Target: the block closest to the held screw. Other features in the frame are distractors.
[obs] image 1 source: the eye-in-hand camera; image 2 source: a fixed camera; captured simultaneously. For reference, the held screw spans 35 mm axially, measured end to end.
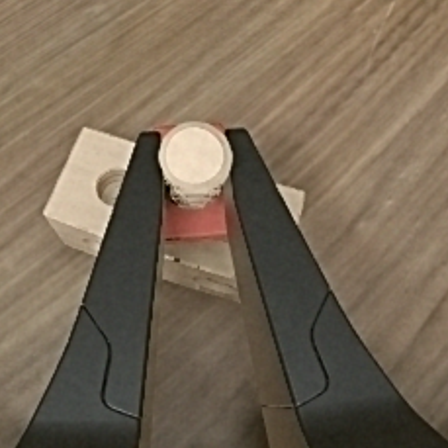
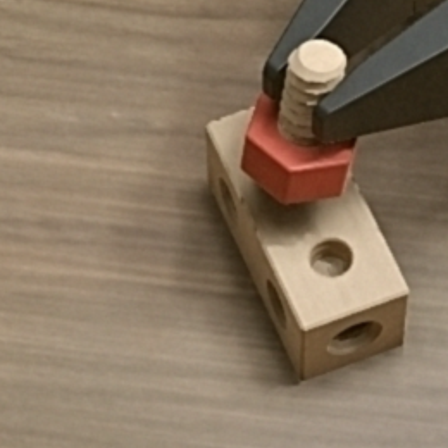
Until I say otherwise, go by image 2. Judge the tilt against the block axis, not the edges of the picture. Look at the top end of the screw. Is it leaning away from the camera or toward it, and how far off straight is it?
Away from the camera, 10 degrees

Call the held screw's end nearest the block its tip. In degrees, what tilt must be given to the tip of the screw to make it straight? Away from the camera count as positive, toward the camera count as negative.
+10°

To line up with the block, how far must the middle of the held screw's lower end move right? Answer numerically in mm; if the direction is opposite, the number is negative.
2

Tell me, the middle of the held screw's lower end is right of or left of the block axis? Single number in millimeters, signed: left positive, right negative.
2

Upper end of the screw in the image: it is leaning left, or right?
right

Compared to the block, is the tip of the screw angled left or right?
Left.

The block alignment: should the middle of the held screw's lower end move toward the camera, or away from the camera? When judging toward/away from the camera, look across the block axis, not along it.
toward

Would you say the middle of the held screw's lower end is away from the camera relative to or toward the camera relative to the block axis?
away
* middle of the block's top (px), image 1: (174, 205)
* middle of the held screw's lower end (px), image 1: (190, 190)
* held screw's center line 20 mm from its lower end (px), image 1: (193, 171)
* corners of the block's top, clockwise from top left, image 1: (82, 123), (307, 190), (280, 291), (40, 213)
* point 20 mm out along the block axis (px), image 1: (170, 173)
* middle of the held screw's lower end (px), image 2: (297, 161)
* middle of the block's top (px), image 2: (305, 205)
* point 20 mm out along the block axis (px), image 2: (306, 159)
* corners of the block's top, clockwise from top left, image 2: (203, 122), (308, 85), (411, 291), (301, 331)
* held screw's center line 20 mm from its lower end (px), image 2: (309, 102)
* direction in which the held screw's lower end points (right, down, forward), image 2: [-0.08, 0.62, 0.78]
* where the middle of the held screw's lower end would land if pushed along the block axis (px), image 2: (297, 190)
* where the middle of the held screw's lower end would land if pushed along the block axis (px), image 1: (191, 209)

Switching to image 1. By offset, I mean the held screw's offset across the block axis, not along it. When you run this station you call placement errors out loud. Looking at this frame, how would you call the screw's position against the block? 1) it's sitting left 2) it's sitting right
2

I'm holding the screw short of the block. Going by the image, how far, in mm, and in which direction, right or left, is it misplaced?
4 mm, right

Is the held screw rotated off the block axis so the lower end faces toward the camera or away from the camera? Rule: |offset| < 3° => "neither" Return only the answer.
away
